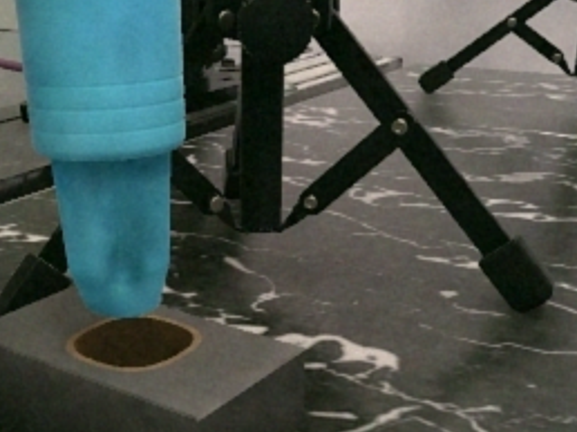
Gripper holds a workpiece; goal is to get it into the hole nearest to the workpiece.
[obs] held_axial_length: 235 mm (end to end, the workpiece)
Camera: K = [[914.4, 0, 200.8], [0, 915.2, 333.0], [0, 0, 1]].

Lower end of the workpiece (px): (122, 306)
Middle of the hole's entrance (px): (134, 340)
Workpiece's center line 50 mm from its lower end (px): (104, 75)
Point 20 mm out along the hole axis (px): (130, 260)

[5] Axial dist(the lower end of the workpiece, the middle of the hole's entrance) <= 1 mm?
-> No
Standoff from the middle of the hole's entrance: 11.7 mm
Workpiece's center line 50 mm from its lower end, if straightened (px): (111, 76)
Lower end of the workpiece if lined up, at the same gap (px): (132, 294)
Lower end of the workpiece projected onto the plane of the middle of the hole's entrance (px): (125, 354)

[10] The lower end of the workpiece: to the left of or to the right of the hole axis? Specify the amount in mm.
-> Left, 2.2 mm

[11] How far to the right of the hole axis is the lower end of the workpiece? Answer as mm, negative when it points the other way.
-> -2.2

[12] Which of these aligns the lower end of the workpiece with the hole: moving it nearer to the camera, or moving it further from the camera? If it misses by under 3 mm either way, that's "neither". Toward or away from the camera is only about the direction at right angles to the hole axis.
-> Further

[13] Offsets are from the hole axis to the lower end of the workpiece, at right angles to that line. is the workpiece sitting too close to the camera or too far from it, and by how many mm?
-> too close to the camera, 7.1 mm

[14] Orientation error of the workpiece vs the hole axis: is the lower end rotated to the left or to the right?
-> Right

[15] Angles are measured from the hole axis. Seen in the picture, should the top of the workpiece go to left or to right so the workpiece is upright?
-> right
